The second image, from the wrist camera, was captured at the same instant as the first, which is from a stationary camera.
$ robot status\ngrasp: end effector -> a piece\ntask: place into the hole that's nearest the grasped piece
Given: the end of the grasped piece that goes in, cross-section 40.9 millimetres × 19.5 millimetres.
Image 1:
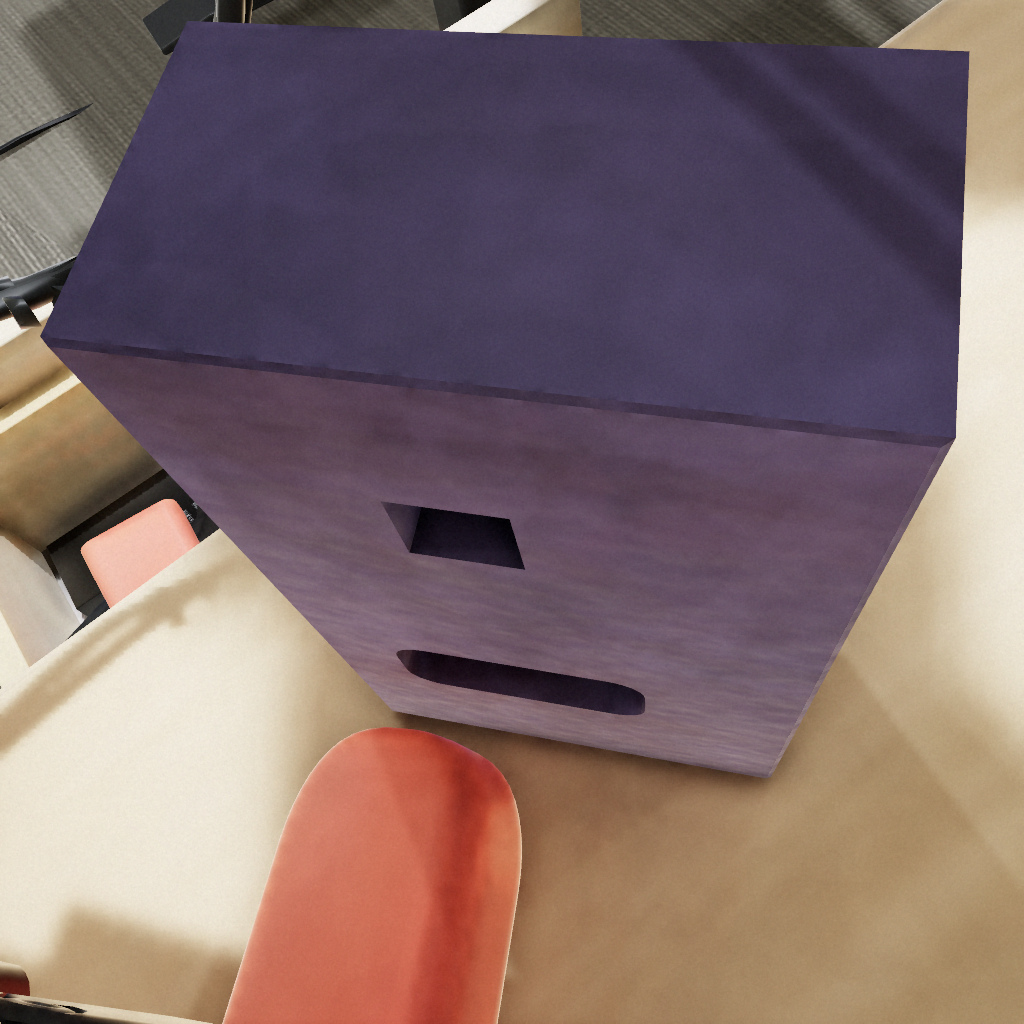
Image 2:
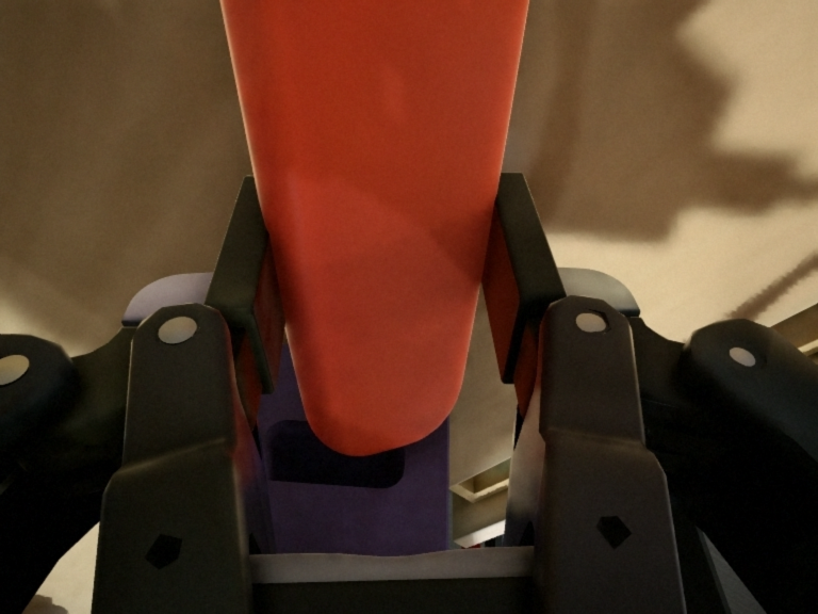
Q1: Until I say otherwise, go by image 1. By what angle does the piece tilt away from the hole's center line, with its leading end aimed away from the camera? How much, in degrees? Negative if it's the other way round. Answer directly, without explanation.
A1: 0
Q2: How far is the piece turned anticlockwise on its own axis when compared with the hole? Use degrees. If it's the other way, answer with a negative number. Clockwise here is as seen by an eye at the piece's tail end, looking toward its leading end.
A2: +23
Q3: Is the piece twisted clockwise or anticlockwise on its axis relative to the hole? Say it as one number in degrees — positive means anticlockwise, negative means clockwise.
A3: +23
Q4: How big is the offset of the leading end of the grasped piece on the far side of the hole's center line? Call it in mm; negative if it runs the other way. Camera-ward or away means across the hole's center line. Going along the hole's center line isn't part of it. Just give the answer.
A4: +4
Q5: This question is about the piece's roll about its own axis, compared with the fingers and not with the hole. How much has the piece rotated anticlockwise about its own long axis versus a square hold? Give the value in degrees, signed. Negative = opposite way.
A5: +16
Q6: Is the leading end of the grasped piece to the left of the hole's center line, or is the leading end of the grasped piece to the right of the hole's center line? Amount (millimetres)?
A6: left, 14 mm
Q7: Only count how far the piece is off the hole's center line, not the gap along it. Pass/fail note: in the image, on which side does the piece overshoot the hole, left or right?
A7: Left
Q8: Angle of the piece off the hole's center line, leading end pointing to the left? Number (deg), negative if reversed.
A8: 0
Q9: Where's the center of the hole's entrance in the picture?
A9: (520, 683)
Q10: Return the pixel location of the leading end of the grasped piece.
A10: (425, 738)
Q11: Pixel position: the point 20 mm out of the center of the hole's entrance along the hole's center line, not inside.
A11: (495, 804)
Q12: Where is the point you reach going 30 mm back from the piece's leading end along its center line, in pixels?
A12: (378, 929)
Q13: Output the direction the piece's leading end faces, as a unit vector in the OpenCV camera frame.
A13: [0.20, -0.89, 0.40]
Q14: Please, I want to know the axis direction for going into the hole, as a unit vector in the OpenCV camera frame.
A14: [0.20, -0.90, 0.39]
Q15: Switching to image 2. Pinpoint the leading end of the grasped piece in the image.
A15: (382, 427)
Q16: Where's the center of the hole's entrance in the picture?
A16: (332, 452)
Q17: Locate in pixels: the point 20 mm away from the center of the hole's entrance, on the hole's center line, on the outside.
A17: (327, 409)
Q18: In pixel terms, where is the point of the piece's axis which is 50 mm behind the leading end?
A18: (381, 286)
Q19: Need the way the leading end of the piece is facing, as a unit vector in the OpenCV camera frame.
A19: [-0.03, 0.74, 0.67]
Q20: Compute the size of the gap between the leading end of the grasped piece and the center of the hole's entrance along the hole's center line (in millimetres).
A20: 12 mm
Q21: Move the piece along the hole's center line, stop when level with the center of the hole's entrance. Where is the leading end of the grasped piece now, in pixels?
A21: (382, 451)
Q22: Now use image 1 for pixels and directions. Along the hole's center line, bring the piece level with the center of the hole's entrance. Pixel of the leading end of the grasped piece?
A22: (441, 671)
